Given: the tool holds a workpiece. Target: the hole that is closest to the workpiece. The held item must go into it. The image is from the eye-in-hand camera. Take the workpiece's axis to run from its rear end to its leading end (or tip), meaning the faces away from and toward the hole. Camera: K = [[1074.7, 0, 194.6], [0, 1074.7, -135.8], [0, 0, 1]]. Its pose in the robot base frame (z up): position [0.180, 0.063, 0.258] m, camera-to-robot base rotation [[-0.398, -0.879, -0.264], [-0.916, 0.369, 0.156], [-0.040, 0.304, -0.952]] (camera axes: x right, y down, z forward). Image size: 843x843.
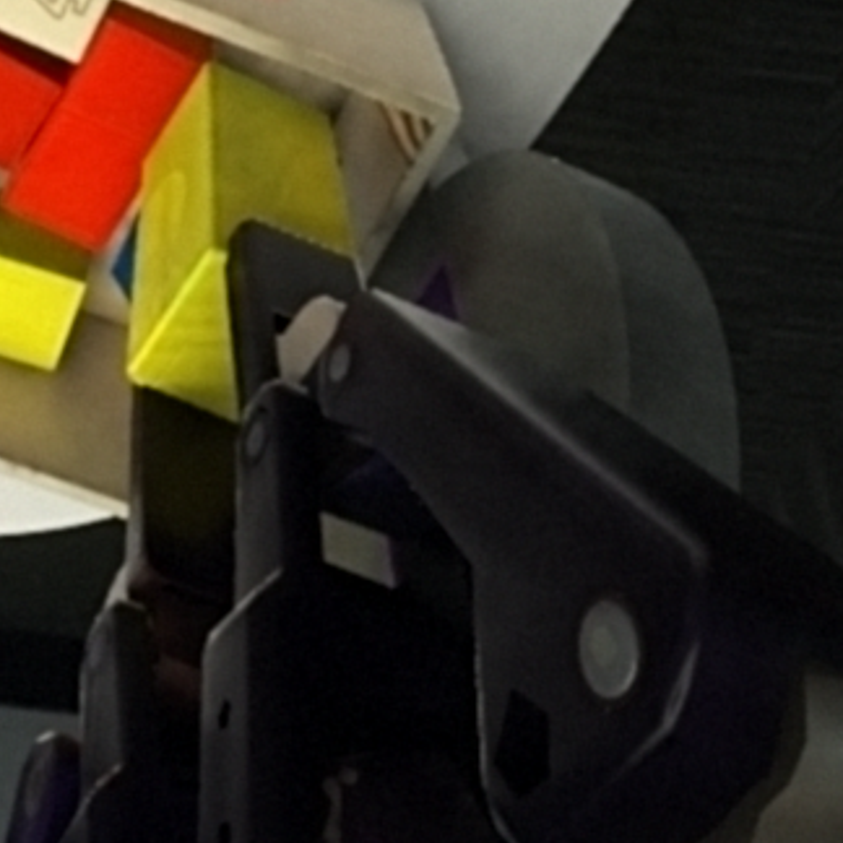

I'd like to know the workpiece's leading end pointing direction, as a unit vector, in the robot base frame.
[-0.79, -0.61, -0.04]

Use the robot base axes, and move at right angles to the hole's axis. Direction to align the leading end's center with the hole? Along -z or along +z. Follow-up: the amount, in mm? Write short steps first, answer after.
Move down in the image ≈ 21.2 mm, along [-0.53, 0.60, 0.60]
Move farther from the camera ≈ 1.5 mm, along [-0.39, 0.45, -0.80]
z: 21.2 × 0.6 + 1.5 × -0.8 = 11.5 mm
Final answer: 11.5 mm +z

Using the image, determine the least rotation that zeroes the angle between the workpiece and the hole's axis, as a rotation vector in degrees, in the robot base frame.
[-2, 2, 3]

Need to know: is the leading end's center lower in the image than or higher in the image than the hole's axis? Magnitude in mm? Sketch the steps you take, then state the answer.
Leading end at (308, 261), hole at (426, 443)
Gap along the axis ≈ 32.7 mm
Pushed straight in, it lands at (463, 327)
Its miss has a component of 122.0 px up in the image
Scale that way ≈ 5.75 px/mm
Offset = 122.0 / 5.75 = 21.2 mm
Final answer: 21.2 mm higher

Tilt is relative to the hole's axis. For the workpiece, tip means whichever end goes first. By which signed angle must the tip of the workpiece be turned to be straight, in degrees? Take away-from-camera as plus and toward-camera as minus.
-4°

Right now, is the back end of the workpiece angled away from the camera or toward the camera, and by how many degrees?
Toward the camera, 4 degrees

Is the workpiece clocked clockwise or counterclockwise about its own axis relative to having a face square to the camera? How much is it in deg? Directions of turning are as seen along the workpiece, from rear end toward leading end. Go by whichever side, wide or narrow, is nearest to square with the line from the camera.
34° clockwise

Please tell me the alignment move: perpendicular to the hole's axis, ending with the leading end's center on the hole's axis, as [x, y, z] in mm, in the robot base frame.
[-11.8, 13.5, 11.4]

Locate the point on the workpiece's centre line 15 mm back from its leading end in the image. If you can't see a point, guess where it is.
(238, 229)

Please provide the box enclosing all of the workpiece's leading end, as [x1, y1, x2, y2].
[261, 114, 373, 446]

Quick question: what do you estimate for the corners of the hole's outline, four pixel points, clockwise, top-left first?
(443, 261), (513, 541), (405, 677), (366, 375)

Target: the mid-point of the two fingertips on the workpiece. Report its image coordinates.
(245, 320)

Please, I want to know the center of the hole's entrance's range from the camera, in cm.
22.8 cm

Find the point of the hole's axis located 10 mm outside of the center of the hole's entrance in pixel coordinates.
(378, 423)

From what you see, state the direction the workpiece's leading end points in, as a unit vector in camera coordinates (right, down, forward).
[0.88, 0.45, 0.16]

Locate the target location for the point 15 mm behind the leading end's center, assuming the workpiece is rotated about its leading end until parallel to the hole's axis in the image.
(235, 230)
